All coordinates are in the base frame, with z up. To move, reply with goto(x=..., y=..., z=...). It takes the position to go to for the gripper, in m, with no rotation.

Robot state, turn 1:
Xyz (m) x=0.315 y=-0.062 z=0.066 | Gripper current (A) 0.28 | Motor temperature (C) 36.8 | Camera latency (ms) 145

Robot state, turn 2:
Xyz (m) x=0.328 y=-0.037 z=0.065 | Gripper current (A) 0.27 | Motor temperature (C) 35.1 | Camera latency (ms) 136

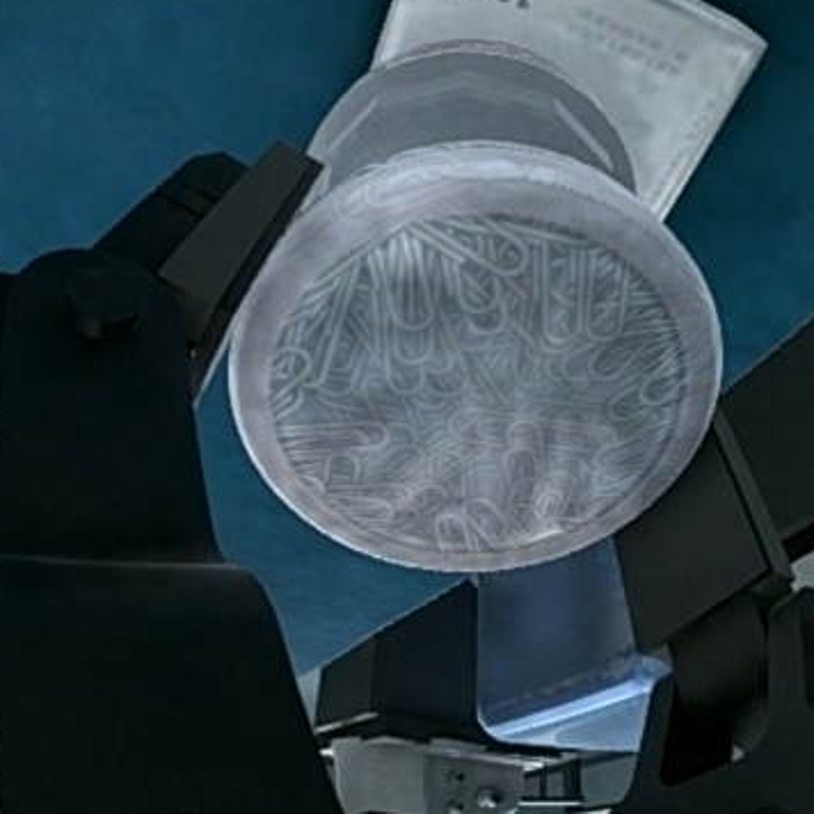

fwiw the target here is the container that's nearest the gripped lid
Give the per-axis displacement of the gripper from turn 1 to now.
x=0.013 y=0.025 z=-0.001
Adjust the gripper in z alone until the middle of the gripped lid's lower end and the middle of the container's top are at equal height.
goto(x=0.328, y=-0.037, z=0.034)
